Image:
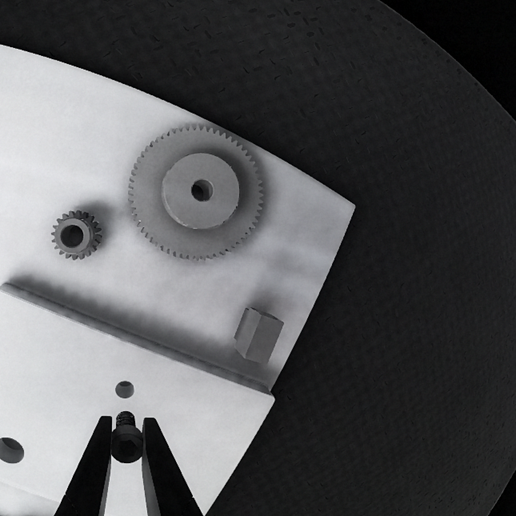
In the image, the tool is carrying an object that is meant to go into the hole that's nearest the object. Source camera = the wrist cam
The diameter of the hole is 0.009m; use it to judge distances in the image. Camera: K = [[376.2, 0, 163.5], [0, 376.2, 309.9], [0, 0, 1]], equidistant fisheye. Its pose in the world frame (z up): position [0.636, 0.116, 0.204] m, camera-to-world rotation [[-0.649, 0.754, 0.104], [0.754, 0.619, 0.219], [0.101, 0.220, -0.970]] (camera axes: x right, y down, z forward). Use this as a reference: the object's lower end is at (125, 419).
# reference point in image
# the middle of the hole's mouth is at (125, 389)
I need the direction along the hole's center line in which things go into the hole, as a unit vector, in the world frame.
[0.00, 0.00, -1.00]
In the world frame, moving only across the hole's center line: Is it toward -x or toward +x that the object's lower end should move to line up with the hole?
-x
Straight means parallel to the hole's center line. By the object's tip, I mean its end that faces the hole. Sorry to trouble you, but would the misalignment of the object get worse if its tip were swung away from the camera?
Yes
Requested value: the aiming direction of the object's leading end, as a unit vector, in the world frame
[0.11, 0.07, -0.99]
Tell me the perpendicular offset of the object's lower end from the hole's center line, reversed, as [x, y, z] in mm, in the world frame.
[-1.8, -1.5, 0.0]
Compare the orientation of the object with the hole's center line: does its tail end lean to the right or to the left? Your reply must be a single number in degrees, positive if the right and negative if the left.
1
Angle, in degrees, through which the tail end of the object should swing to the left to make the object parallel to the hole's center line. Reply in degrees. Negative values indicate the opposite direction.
1
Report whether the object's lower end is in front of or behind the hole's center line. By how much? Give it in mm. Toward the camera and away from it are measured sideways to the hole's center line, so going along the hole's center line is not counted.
Behind, 2.3 mm
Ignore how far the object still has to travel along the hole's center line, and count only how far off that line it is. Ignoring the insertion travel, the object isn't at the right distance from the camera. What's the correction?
Bring it closer to the camera.
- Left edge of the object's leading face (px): (115, 419)
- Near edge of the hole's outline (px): (124, 381)
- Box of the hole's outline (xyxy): [115, 381, 134, 398]
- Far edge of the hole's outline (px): (125, 398)
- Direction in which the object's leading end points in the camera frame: [-0.12, -0.10, 0.99]
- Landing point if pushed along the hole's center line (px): (125, 394)
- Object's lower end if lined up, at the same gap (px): (125, 414)
